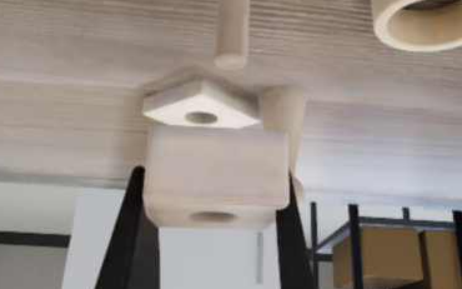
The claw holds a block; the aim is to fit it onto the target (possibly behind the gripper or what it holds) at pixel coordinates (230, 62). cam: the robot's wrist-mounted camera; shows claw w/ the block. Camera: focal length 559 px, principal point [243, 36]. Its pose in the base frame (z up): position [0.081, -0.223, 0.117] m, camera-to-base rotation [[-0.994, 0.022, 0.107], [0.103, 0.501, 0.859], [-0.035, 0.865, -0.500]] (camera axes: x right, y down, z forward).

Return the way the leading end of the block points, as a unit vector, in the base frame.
[0.03, -0.02, -1.00]
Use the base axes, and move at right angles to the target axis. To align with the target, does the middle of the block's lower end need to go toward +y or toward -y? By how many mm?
3 mm +y
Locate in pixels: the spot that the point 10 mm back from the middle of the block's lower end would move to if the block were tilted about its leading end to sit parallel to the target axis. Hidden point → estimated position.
[211, 190]
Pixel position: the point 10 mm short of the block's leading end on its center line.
[213, 190]
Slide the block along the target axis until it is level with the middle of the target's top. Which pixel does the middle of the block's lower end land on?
[220, 57]
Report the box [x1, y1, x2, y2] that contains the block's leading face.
[148, 123, 289, 167]
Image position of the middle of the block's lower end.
[214, 147]
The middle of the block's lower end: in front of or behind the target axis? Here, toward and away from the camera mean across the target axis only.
In front
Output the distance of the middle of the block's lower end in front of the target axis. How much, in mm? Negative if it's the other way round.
3
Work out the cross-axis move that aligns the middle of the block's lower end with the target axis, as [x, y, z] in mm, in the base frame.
[-2.3, 3.3, 0.0]
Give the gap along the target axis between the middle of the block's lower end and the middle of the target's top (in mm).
24
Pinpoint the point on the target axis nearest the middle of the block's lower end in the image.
[226, 152]
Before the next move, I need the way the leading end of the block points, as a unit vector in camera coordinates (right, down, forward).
[0.00, -0.87, 0.49]
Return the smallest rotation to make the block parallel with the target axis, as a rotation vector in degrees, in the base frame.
[1, 2, 0]
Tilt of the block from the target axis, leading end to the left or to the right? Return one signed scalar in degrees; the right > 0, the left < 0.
-2
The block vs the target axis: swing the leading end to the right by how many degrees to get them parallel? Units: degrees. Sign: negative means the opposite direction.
2
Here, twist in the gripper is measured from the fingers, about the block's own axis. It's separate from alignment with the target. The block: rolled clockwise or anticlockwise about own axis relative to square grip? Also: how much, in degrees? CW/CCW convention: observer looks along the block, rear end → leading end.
11° clockwise
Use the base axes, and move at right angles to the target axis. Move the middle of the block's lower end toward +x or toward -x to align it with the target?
-x
